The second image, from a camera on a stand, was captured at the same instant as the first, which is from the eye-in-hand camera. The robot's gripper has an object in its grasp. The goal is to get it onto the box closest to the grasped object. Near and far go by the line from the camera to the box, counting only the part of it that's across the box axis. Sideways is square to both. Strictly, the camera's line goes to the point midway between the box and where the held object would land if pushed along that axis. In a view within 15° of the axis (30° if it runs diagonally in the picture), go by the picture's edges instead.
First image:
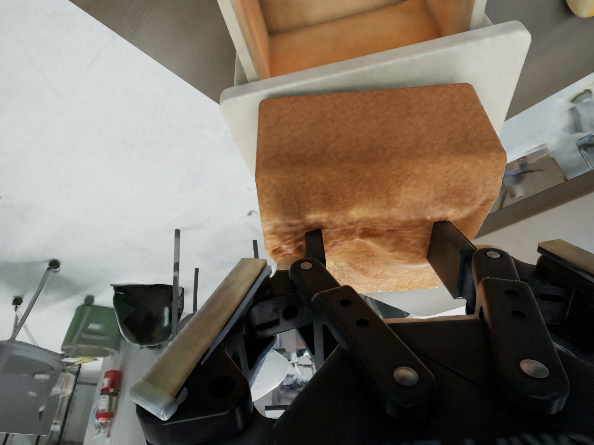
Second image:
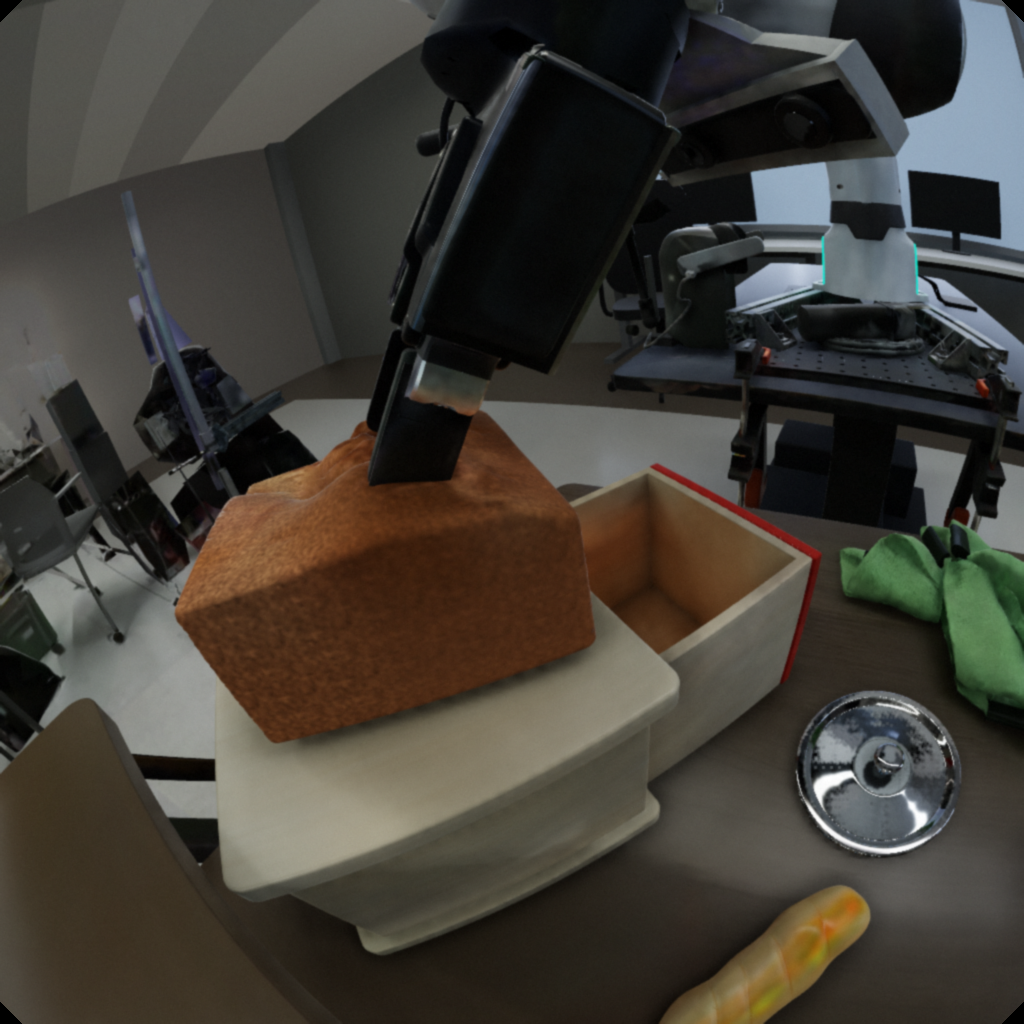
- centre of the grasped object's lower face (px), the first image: [355, 166]
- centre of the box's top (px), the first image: [372, 174]
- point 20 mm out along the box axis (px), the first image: [378, 199]
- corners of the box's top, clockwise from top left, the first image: [214, 102], [538, 27], [472, 219], [287, 248]
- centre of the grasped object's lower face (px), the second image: [411, 607]
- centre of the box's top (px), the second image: [386, 646]
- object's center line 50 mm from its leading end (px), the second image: [366, 494]
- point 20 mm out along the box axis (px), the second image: [366, 607]
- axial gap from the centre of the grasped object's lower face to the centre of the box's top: 3.8 mm
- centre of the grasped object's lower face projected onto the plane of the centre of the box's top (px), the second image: [414, 615]
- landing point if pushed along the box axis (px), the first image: [354, 161]

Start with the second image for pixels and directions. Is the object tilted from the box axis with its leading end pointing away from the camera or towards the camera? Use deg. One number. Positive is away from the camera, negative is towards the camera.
-1

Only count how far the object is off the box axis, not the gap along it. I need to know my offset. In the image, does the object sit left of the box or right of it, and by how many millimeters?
Right of it, 14.8 mm

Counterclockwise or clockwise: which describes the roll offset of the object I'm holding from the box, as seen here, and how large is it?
Clockwise, 9°.

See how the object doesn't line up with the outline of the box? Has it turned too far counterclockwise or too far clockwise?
clockwise

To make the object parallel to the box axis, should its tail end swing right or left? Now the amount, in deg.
left, 1°

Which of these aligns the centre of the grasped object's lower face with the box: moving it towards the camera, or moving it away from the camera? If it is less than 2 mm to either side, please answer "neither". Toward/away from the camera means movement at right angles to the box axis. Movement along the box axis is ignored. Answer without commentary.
towards

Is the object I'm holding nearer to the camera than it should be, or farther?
It's farther than it should be.

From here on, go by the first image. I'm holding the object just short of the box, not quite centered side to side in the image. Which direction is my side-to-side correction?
Rightward.

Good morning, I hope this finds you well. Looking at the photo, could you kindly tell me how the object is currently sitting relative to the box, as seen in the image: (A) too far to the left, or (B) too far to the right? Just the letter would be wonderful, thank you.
A

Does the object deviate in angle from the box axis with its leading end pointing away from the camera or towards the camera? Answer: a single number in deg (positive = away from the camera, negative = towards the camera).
1
